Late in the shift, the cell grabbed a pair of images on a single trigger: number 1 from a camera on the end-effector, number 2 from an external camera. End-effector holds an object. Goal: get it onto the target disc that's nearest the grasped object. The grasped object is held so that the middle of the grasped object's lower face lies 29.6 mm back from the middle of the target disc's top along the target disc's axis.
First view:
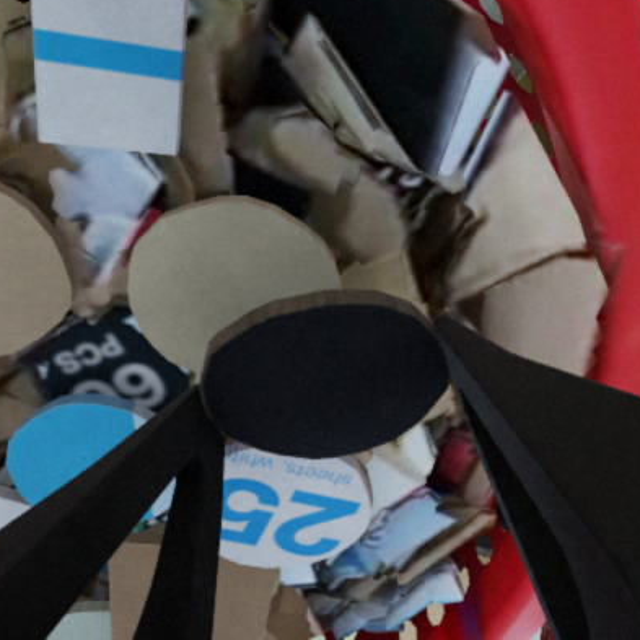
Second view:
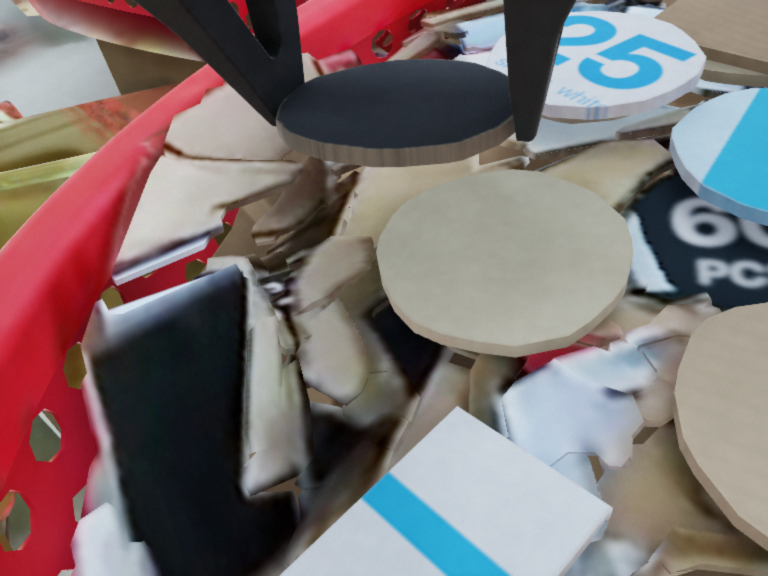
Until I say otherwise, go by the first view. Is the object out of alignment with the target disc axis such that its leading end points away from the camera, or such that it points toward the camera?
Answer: Toward
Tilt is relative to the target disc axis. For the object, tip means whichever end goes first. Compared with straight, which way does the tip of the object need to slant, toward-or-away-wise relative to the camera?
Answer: Away from the camera
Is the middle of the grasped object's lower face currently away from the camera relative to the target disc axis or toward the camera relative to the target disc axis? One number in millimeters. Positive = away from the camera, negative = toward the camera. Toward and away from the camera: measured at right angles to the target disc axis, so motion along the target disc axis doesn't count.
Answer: -3.6
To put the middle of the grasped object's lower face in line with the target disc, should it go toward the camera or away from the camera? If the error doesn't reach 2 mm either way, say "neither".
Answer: Away
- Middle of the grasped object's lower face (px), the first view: (325, 375)
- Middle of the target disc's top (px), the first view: (233, 298)
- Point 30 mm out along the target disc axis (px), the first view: (215, 382)
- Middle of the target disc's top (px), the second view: (502, 246)
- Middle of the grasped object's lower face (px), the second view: (401, 114)
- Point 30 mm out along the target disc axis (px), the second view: (501, 136)
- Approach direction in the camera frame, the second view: [0.13, 0.70, 0.70]
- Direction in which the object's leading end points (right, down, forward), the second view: [0.08, 0.81, 0.59]
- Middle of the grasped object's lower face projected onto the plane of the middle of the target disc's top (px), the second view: (414, 218)
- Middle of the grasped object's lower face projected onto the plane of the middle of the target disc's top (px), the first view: (321, 294)
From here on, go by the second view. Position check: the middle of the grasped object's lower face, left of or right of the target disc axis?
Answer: Left
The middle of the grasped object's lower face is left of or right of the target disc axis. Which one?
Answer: Left
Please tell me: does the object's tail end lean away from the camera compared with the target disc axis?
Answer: Yes
